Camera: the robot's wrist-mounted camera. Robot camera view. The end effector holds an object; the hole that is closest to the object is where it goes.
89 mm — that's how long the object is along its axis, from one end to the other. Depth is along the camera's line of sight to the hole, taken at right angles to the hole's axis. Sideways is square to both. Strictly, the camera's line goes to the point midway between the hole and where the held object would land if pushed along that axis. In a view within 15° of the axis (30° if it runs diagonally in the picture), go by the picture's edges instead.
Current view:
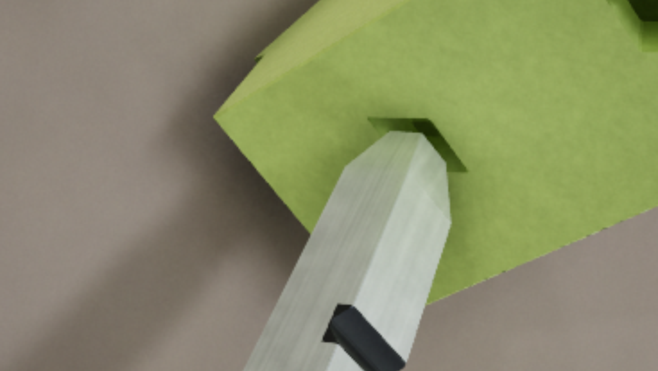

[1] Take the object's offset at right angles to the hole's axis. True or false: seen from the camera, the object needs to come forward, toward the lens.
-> False
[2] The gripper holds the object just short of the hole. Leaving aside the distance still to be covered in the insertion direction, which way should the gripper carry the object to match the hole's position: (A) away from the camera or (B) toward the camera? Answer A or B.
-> A
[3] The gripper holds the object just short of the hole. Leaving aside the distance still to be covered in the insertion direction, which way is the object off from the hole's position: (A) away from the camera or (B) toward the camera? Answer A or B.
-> B
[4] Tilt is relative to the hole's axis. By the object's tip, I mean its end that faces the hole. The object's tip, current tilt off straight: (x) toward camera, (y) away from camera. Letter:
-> x
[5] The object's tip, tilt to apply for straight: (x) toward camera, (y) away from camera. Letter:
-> y
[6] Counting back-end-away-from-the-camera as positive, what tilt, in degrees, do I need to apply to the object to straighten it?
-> -5 degrees
